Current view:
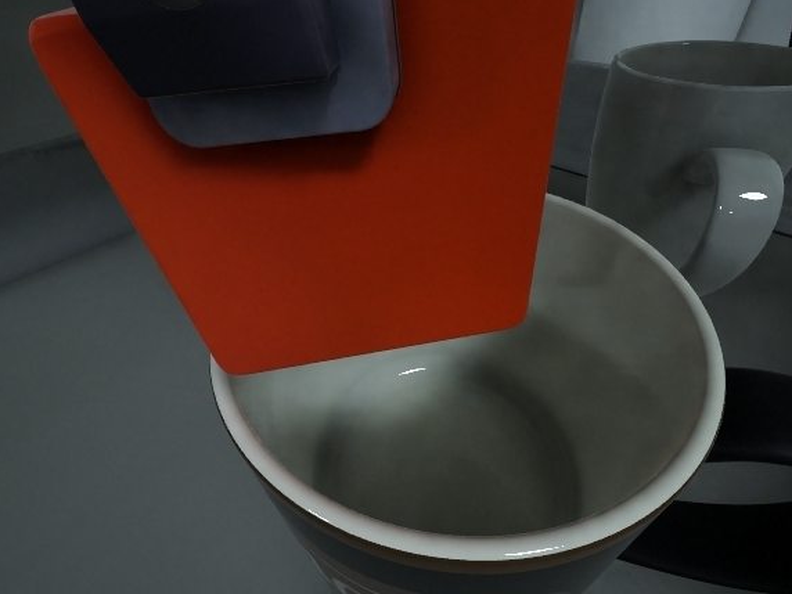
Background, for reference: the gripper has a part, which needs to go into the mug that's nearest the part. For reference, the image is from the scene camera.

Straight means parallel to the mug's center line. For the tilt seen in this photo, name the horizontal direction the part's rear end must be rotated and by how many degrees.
Right, 2°
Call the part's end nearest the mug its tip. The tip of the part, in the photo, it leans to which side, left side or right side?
right
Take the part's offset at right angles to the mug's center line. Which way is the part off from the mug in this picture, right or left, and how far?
Left, 16.5 mm
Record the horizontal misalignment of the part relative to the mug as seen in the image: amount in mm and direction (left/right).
16.5 mm left
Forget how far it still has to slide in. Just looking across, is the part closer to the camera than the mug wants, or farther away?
farther away
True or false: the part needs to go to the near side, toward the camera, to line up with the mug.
True
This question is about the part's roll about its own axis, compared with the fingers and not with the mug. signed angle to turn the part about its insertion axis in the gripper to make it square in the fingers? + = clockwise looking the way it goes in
+14°
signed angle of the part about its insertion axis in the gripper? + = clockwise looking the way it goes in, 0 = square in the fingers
-14°
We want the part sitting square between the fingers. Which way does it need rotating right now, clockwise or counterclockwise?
It needs rotating clockwise, by 14°.
